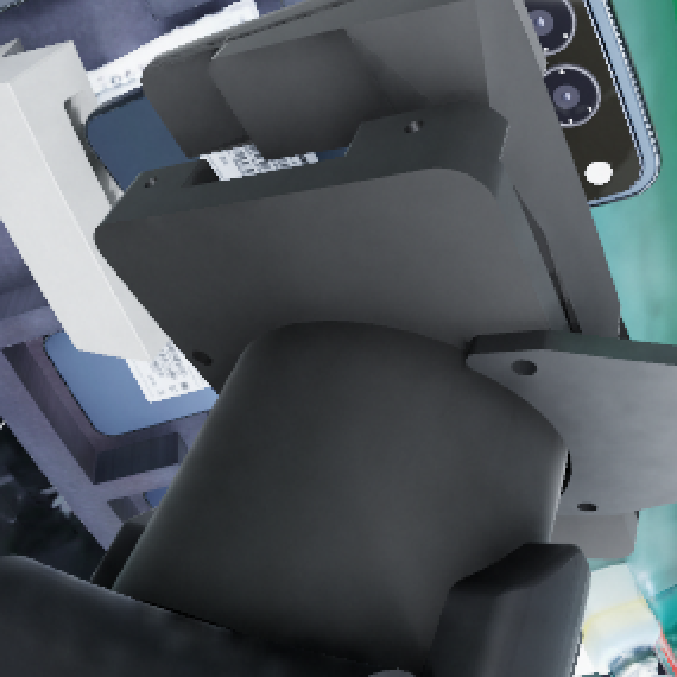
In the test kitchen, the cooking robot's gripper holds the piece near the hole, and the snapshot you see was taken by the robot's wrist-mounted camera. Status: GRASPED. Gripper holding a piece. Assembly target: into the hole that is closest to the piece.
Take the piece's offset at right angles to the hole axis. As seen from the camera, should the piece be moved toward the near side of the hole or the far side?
far
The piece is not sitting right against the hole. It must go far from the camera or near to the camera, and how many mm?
Far from the camera, by 5.0 mm.
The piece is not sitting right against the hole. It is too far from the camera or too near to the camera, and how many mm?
Too near to the camera, by 5.0 mm.
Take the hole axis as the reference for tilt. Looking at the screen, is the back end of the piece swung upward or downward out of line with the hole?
upward
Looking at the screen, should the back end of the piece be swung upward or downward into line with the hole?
downward
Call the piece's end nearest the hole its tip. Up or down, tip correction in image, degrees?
Up 11.4°
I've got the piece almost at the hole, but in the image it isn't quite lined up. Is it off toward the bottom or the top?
bottom
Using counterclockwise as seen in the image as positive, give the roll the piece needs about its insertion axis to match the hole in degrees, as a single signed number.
-6.2
